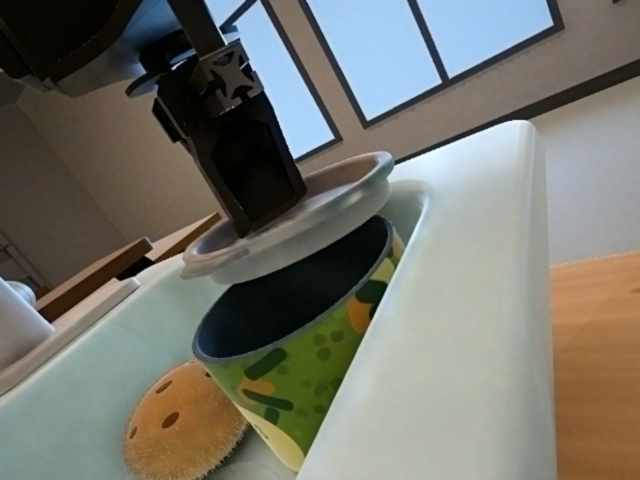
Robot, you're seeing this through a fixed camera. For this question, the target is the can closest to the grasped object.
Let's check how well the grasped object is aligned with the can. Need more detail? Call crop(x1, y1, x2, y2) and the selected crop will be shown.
crop(100, 90, 490, 480)
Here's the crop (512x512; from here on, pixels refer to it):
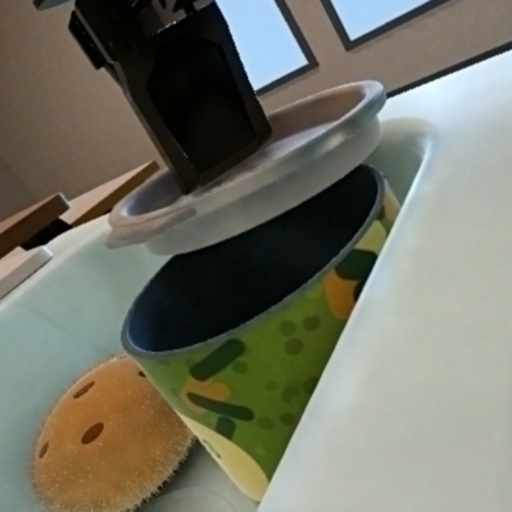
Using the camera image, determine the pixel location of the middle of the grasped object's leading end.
[261, 181]
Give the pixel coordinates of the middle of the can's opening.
[249, 244]
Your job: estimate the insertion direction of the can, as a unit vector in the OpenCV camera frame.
[0.50, 0.81, 0.30]
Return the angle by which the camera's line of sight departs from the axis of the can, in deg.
70.5°
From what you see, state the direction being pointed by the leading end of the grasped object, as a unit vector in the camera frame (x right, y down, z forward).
[0.42, 0.86, 0.28]
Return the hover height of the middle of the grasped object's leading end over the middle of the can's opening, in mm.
7.9 mm
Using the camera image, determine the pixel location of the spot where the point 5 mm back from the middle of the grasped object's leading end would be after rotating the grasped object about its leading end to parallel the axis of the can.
[249, 163]
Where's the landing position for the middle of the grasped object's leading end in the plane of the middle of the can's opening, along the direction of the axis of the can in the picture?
[278, 210]
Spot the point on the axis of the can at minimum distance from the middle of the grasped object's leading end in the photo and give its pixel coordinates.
[229, 214]
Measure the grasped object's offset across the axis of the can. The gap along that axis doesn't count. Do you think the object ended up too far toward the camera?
No
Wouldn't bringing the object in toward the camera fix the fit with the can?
Yes
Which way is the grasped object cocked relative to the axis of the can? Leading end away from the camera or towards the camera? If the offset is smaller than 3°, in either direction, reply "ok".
ok
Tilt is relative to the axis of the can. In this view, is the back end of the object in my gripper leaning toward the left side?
No
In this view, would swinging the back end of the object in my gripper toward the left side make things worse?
No
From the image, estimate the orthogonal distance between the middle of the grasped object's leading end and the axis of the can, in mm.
13.0 mm
